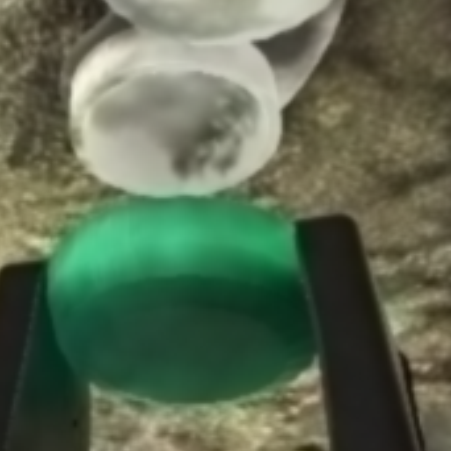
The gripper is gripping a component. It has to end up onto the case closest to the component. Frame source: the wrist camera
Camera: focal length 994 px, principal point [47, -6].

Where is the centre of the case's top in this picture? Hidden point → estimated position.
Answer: [175, 135]

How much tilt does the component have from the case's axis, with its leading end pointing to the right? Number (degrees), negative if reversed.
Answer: 1

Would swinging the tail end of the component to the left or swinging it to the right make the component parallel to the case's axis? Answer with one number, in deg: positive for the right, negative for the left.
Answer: 1

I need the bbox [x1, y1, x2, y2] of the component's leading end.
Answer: [47, 192, 322, 344]

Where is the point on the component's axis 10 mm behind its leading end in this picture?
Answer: [187, 355]

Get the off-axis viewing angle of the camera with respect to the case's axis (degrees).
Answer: 51°

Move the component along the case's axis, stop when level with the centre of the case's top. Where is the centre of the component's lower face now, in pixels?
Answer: [174, 154]

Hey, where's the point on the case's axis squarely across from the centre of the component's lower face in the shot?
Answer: [183, 257]

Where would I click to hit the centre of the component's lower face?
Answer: [183, 275]

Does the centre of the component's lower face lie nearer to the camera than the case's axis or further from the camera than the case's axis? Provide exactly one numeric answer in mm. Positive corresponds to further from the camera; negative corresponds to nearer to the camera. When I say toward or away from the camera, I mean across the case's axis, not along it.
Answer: 3.7

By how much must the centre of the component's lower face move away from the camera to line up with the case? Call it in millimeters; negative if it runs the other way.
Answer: -3.7

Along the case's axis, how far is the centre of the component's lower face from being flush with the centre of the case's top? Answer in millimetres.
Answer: 18.0 mm

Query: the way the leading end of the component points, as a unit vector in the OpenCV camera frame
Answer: [0.06, -0.67, 0.74]
